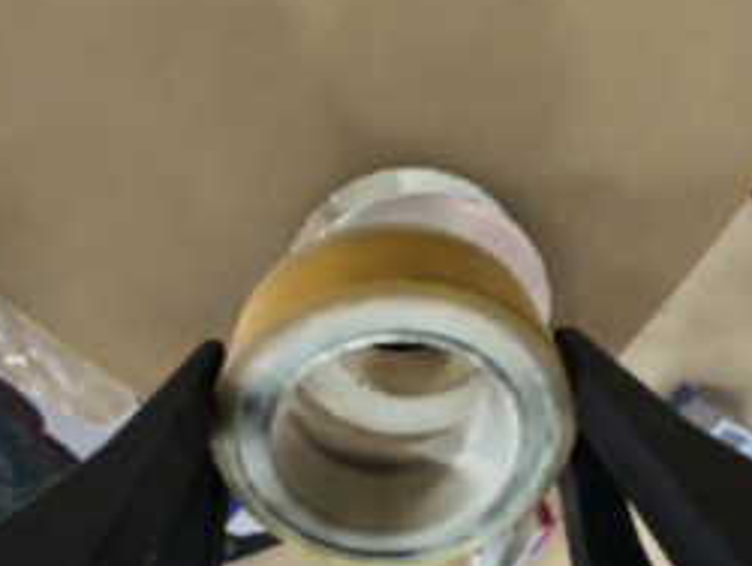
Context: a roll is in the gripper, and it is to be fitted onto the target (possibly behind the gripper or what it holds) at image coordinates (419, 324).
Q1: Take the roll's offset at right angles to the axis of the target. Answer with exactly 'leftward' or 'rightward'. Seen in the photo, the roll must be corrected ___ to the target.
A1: rightward

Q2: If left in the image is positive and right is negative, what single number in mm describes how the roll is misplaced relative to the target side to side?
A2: +7.0 mm

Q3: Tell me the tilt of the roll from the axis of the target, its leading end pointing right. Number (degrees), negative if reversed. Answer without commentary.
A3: 3

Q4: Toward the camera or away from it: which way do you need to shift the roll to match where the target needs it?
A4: Away

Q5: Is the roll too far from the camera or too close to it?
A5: Too close to the camera, by 4.7 mm.
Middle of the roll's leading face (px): (389, 366)
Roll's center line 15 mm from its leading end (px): (392, 417)
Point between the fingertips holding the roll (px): (390, 365)
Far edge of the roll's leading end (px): (419, 481)
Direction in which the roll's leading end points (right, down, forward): [0.02, -0.20, 0.98]
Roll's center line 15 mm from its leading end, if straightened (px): (398, 417)
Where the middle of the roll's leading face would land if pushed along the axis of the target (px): (379, 311)
